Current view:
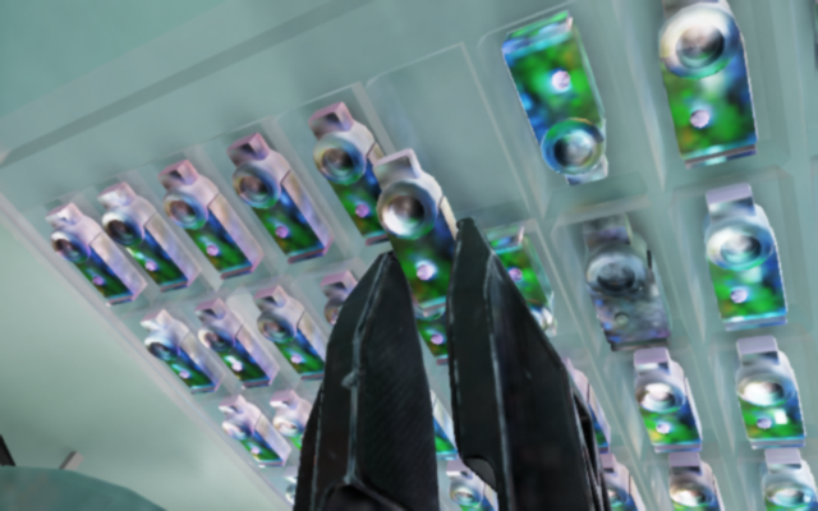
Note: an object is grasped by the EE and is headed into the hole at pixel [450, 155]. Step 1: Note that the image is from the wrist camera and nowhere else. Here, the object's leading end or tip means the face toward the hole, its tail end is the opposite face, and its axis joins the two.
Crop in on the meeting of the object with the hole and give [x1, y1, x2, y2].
[130, 0, 600, 470]
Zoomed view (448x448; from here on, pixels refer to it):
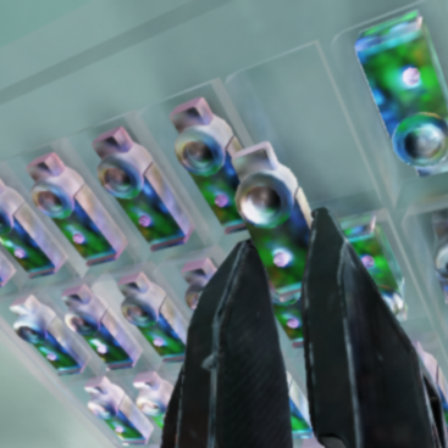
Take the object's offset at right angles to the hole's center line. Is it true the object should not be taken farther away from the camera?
Yes
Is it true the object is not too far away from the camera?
No
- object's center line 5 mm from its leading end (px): (278, 223)
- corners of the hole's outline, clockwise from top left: (219, 79), (315, 43), (384, 212), (298, 231)
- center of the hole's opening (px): (305, 148)
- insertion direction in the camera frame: [0.25, -0.62, 0.74]
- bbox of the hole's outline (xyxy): [219, 43, 384, 231]
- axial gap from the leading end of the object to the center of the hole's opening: 8.9 mm
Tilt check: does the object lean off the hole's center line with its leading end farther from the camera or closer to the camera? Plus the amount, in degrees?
farther, 15°
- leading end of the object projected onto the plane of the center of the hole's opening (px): (291, 191)
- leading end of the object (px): (282, 214)
